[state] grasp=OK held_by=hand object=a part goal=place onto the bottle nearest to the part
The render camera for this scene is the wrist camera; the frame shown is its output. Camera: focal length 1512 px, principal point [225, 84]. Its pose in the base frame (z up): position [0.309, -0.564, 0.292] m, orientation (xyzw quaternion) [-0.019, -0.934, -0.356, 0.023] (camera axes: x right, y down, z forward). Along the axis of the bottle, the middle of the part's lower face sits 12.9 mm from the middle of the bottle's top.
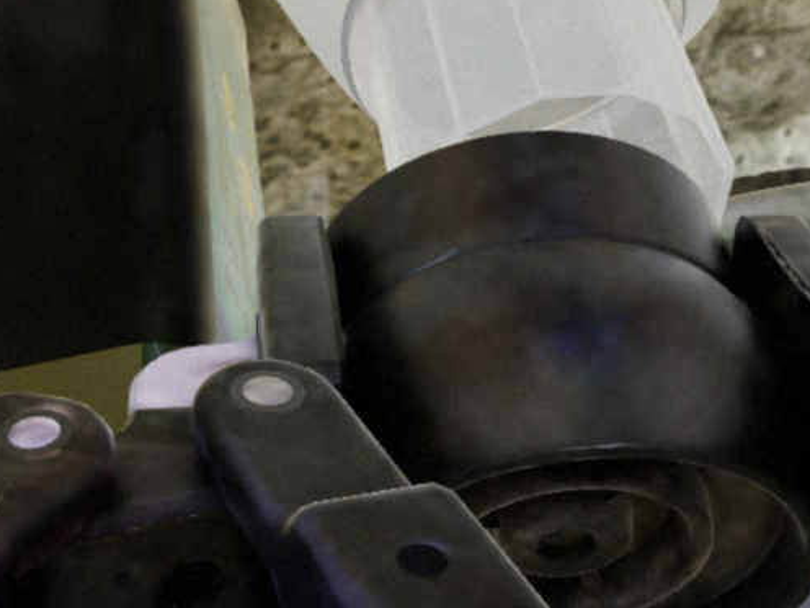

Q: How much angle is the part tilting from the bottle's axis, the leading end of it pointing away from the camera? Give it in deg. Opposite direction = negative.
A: 0
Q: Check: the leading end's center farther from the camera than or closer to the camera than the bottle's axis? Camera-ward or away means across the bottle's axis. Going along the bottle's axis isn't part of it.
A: closer
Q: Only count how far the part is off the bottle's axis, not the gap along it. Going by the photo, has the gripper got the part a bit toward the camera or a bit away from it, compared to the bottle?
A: A bit toward the camera, 6.2 mm.
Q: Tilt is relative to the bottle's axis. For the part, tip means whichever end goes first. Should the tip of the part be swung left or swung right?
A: It should be swung left.
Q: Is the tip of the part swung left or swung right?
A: It's swung right.
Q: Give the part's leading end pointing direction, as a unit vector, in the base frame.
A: [-0.04, -0.02, -1.00]
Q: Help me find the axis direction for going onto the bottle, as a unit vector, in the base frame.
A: [0.00, 0.00, -1.00]
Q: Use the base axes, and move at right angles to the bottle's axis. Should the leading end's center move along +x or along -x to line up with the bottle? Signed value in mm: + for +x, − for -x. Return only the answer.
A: -9.7
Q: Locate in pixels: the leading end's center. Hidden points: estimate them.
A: [512, 274]
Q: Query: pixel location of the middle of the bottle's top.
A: [566, 209]
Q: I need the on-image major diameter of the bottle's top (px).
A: 335
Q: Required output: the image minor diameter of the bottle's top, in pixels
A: 218
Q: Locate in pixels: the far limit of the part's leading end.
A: [547, 388]
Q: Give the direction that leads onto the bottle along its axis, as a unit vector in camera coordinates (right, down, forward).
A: [-0.06, -0.66, 0.74]
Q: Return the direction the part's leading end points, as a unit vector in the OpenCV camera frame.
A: [-0.02, -0.68, 0.73]
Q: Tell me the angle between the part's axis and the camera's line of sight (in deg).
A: 51
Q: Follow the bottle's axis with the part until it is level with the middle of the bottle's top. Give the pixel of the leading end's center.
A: [491, 193]
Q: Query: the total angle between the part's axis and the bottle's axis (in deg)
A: 3
